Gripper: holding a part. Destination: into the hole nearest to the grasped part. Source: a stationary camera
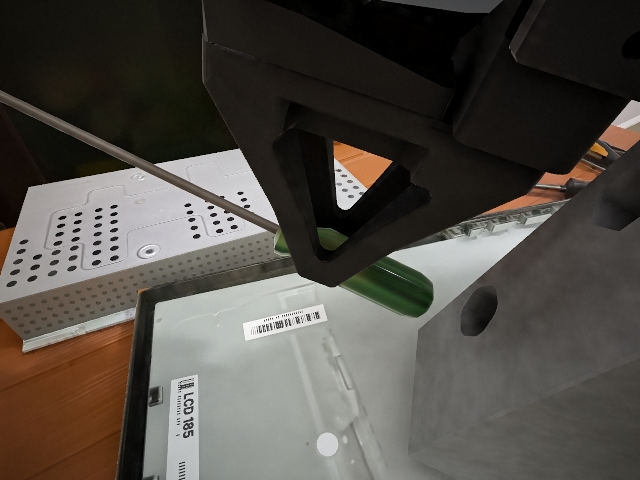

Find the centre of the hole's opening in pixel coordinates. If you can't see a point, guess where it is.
(477, 310)
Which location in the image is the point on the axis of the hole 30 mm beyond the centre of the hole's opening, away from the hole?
(407, 275)
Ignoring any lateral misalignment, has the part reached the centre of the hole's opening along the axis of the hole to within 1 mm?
no
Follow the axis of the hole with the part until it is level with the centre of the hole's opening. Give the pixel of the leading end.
(469, 323)
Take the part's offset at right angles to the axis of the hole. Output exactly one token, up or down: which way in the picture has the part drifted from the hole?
down
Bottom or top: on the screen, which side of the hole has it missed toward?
bottom
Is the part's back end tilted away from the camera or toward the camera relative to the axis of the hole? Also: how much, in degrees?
away, 1.4°
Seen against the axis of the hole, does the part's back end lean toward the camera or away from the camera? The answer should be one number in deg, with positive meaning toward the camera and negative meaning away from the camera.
-1.4
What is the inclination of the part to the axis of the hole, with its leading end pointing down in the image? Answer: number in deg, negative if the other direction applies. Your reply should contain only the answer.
-0.8
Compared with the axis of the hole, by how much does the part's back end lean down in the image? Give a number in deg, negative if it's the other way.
+0.8
